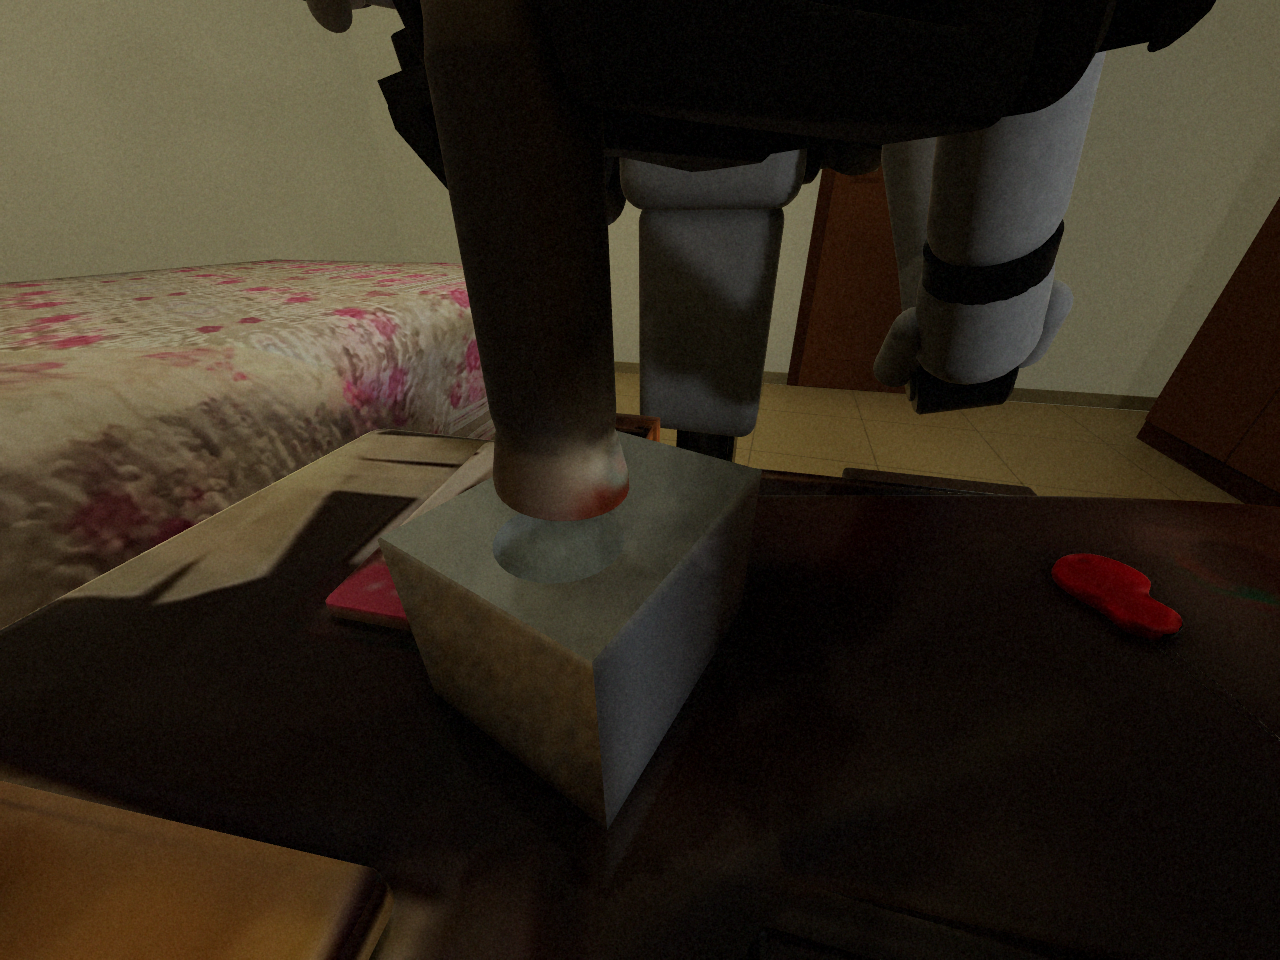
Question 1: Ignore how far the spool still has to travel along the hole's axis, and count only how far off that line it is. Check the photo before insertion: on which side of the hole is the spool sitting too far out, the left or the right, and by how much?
The right, 1.9 mm

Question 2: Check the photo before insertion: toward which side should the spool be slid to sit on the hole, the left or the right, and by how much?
The left, 1.9 mm

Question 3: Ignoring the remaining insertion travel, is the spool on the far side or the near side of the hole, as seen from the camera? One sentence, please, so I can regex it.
It is on the near side.

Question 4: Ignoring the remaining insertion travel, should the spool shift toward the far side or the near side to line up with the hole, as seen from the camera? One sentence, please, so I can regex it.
It should shift toward the far side.

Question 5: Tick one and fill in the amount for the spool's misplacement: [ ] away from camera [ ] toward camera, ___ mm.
Toward camera, 5.4 mm
